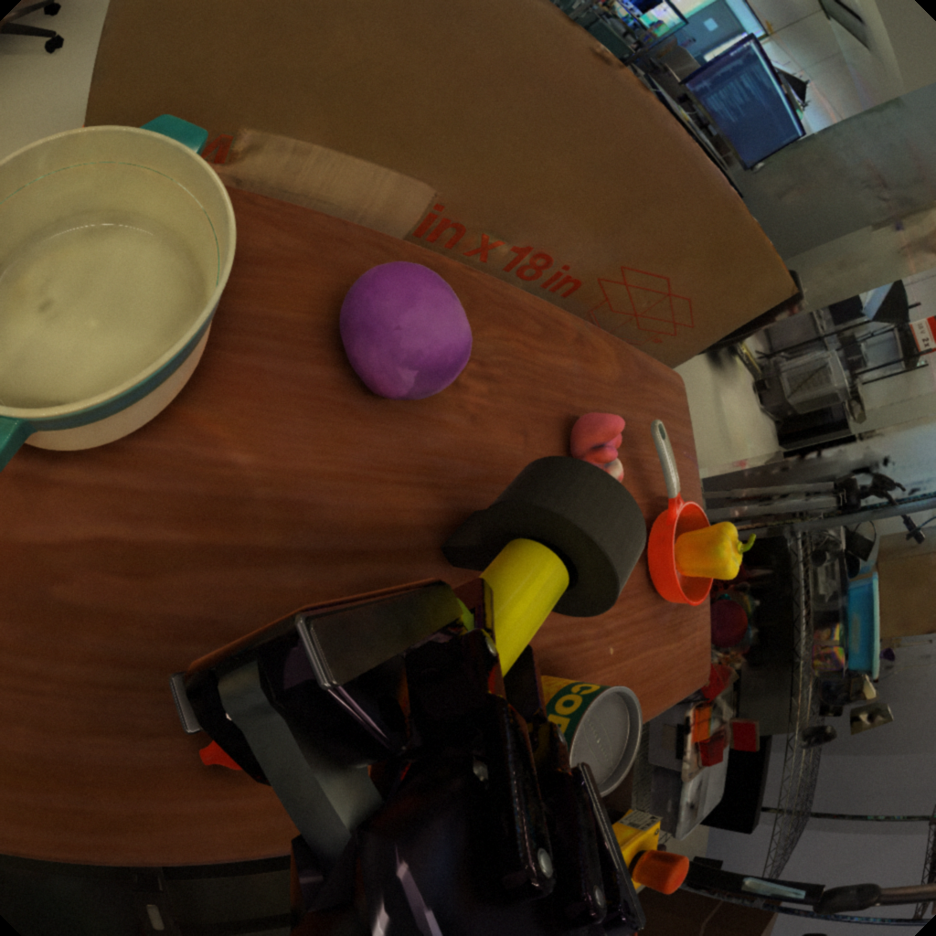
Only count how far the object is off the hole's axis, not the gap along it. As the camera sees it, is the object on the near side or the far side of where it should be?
the near side

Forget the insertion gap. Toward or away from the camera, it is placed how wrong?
Too much toward the camera

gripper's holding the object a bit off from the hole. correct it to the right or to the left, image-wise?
to the right

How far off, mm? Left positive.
2.2 mm

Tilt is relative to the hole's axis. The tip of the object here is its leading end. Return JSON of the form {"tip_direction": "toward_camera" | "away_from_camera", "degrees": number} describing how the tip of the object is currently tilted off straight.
{"tip_direction": "away_from_camera", "degrees": 3}

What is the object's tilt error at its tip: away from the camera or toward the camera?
The tip is off by 3° away from the camera.

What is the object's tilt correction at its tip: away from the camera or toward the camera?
The tip needs 3° toward the camera.
